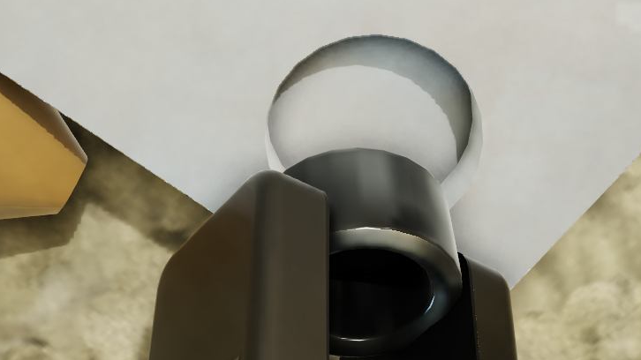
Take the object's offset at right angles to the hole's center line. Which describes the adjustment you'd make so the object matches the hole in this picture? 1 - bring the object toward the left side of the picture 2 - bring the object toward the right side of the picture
2
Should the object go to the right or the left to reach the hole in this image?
The right
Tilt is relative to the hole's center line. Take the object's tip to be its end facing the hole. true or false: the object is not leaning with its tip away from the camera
true
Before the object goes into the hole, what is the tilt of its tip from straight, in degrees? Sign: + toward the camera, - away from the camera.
+20°
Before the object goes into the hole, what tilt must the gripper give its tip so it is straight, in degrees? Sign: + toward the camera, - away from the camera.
-20°
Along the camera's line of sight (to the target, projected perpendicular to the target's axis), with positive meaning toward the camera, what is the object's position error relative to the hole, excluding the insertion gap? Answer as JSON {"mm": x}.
{"mm": -5.7}
